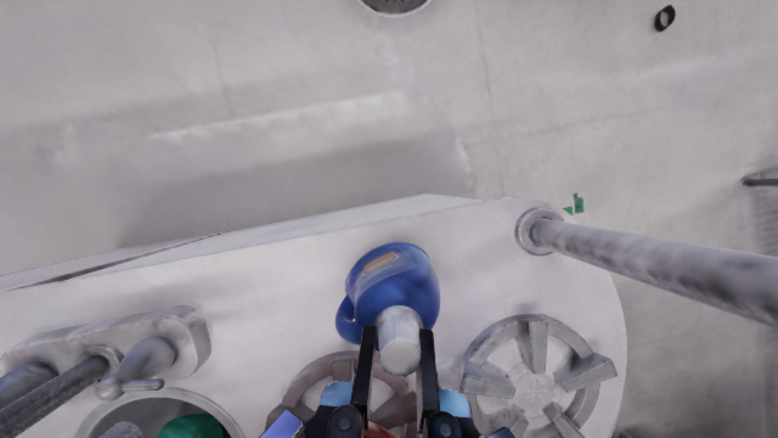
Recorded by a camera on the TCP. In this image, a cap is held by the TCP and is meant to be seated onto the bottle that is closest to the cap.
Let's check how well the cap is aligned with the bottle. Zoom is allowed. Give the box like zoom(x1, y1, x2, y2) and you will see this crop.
zoom(340, 280, 470, 410)
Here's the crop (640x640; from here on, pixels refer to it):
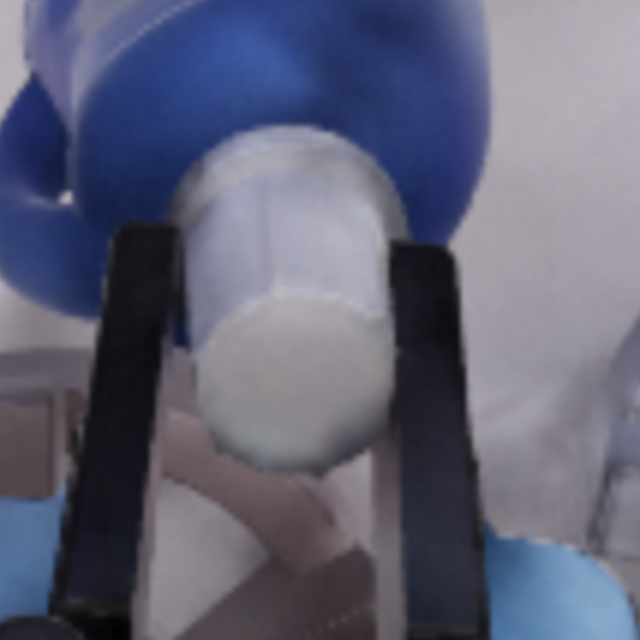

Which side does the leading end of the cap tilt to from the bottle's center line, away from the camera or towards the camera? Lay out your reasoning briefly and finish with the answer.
If it were straight, the cap would be seen about 27° from end-on
It's seen about 32° from end-on
Its back end leans 32 - 27 = 5° away from the camera, so its leading end points towards the camera
Final answer: Towards

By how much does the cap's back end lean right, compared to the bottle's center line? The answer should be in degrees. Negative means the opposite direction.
-2

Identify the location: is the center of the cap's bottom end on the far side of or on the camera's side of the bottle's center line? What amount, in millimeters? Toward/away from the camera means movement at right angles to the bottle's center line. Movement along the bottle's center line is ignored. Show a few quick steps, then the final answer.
Leading end at (284, 235), bottle at (284, 220)
Gap along the axis ≈ 2.8 mm
Pushed straight on, it lands at (282, 223)
Its miss has a component of 3.0 px away from the camera
Scale that way ≈ 8.74 px/mm
Offset = 3.0 / 8.74 = 0.3 mm
Final answer: Far side, 0.3 mm

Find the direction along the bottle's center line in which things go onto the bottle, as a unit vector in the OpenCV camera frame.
[-0.04, -0.10, 0.99]

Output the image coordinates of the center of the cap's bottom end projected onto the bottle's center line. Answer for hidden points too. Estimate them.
(286, 232)
